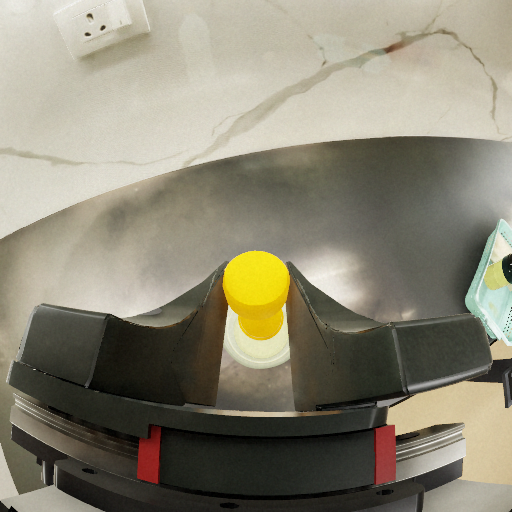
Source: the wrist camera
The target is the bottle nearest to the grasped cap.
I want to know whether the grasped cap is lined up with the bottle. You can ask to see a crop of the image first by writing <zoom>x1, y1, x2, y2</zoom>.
<zoom>200, 260, 310, 370</zoom>
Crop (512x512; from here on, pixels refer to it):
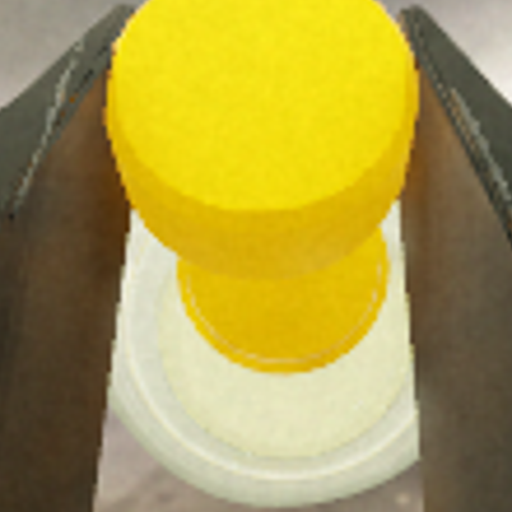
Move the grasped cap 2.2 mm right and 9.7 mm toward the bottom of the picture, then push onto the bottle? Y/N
No. Swing the grasped cap's back end 14° toward the bottom of the picture, pivoting on its bottom. Then make that move, and slide it straight on.
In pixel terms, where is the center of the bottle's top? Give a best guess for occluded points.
[283, 263]
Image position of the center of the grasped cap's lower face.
[263, 146]
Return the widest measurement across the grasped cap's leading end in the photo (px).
287
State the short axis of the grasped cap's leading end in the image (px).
255
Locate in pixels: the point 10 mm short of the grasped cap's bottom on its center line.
[261, 104]
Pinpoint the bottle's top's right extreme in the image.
[381, 262]
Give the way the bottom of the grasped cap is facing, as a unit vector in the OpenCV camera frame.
[0.02, 0.57, 0.82]
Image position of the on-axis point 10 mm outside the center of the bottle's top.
[283, 255]
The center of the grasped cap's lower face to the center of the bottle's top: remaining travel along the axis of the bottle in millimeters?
Unclear from nearly end-on: probably 23 to 41 mm. A side view would help.
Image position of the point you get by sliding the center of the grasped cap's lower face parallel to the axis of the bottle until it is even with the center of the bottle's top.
[267, 195]
